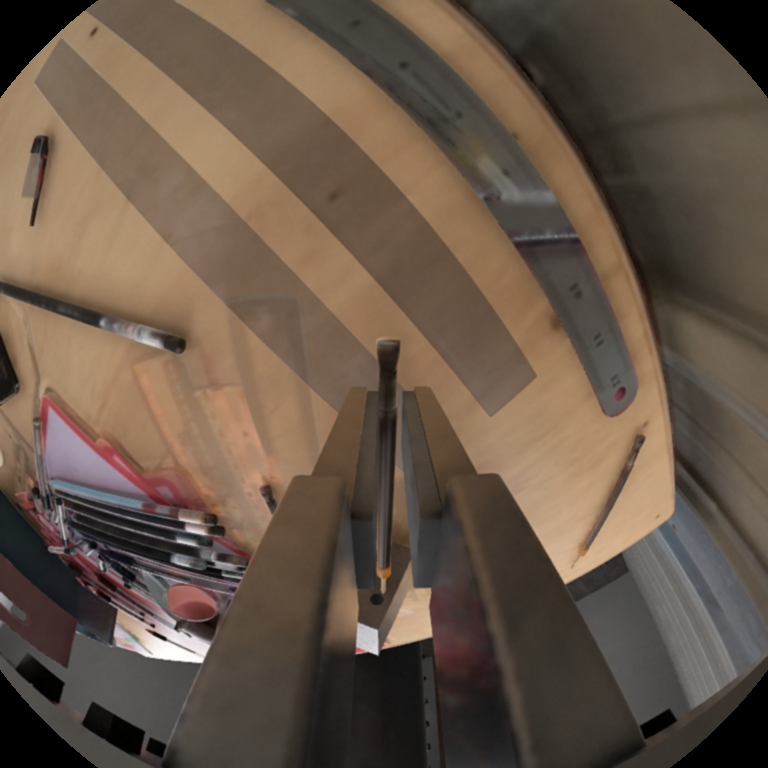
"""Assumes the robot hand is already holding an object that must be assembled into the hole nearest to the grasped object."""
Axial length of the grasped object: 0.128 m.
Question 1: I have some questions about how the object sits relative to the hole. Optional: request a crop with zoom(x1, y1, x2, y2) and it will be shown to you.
zoom(330, 560, 430, 660)
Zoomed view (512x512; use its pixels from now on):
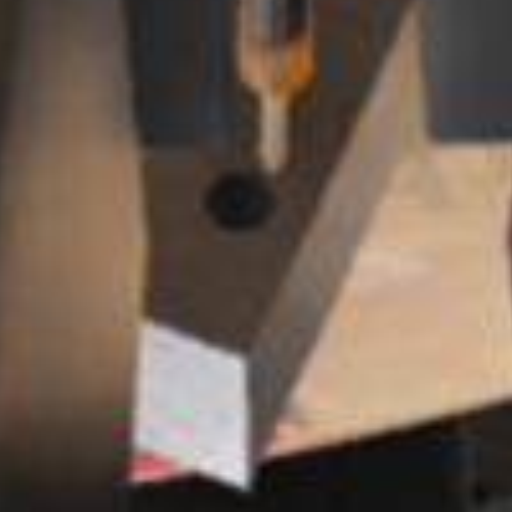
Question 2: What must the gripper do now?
Shift the object 3.1 mm left and 3.0 mm to the near side. Then push it straight in.
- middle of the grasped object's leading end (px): (272, 168)
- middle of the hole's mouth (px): (240, 201)
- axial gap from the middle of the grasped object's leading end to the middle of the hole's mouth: 1.7 mm
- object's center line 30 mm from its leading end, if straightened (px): (276, 16)
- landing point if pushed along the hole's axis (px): (272, 175)
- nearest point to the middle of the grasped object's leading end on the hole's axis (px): (240, 194)
